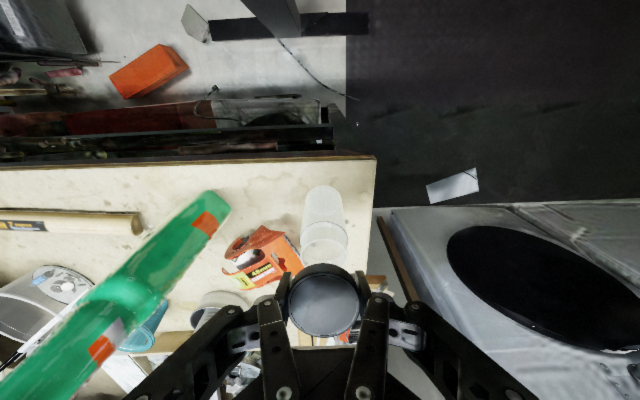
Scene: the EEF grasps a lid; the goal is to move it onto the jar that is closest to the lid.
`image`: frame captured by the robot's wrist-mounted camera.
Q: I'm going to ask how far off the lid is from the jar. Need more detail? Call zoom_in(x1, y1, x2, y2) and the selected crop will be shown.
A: zoom_in(240, 190, 400, 350)
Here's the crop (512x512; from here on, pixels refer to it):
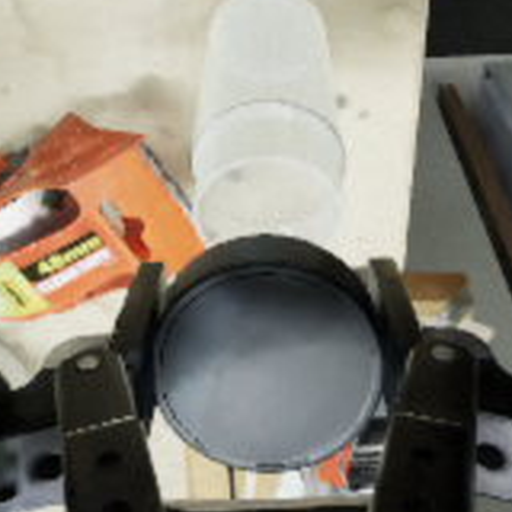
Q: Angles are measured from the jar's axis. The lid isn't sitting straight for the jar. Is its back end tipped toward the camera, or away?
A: Toward
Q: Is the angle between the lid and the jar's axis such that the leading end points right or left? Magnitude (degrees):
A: 0 degrees
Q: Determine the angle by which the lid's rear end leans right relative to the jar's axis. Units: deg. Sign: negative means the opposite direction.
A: 0
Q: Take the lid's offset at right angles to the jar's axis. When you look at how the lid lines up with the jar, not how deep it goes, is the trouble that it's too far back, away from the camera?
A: Yes
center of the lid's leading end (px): (267, 336)
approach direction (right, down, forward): [0.01, -0.47, 0.88]
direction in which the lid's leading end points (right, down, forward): [0.02, -0.18, 0.98]
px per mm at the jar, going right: 3.8
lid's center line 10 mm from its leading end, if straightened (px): (267, 376)
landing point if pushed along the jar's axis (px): (267, 231)
